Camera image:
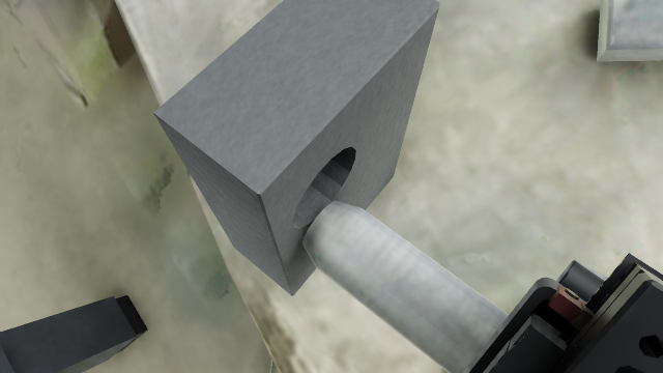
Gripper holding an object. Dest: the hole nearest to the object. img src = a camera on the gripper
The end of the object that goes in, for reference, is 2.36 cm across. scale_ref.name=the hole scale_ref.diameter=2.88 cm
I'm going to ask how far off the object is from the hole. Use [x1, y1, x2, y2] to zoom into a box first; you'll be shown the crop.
[220, 53, 540, 373]
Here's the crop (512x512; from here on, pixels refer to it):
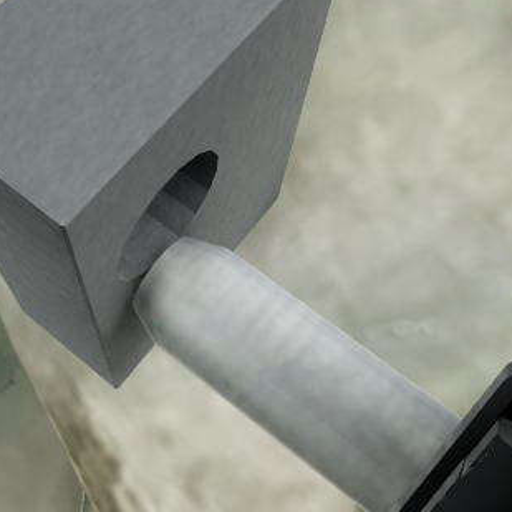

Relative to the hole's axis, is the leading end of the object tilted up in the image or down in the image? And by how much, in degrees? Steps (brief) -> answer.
Leading end at (161, 272)
50 mm back along its center line: (370, 431)
If it were straight, that would be at (370, 432)
The difference has a component of 1.1 px up in the image
At about 5.43 px/mm, that's 1.1 / 5.43 = 0.2 mm
Its rear end leans asin(0.2 / 50) = 0° that way
Answer: 0 degrees

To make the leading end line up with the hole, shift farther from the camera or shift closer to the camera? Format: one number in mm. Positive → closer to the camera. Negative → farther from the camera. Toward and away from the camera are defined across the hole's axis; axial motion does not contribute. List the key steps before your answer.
Leading end at (161, 272), hole at (169, 216)
Gap along the axis ≈ 1.2 mm
Pushed straight in, it lands at (156, 269)
Its miss has a component of 20.8 px farther from the camera
Scale that way ≈ 1.35 px/mm
Offset = 20.8 / 1.35 = 15.4 mm
Answer: 15.4
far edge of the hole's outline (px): (184, 230)
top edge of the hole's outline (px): (217, 153)
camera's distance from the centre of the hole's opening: 13.9 cm
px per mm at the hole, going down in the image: 5.4
